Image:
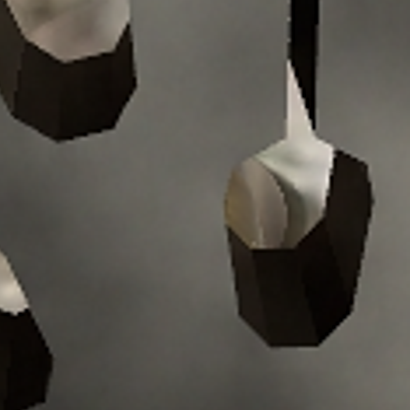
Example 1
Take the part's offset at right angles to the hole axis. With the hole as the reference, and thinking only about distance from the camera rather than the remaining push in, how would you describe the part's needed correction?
Further from the camera

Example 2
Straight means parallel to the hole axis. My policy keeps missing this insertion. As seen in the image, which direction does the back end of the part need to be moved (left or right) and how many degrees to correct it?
Right, 4 degrees

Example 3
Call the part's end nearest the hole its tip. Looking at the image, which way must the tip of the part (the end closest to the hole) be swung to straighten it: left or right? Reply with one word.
left
